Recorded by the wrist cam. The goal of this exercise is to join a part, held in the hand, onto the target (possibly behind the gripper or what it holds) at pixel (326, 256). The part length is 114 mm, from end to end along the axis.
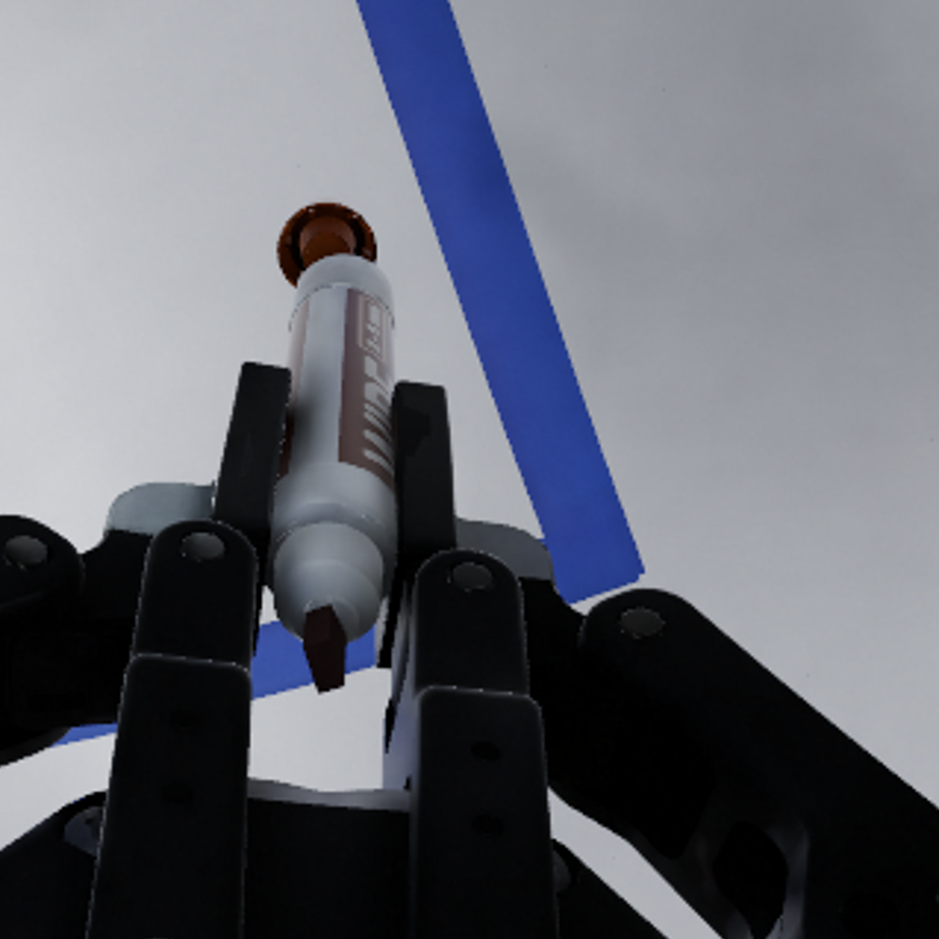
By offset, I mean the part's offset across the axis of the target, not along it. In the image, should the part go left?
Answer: Yes
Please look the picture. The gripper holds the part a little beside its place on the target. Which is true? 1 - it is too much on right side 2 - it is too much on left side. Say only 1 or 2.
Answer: 1
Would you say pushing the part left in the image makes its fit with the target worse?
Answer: No
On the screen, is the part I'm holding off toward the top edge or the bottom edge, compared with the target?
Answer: bottom
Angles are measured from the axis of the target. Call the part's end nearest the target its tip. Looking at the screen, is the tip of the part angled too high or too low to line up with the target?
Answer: Too high
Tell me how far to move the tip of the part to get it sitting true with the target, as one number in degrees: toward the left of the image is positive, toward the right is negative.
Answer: 2°
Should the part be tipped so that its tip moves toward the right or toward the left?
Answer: Its tip should move toward the left.
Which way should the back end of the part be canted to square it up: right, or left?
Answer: It should be canted right.
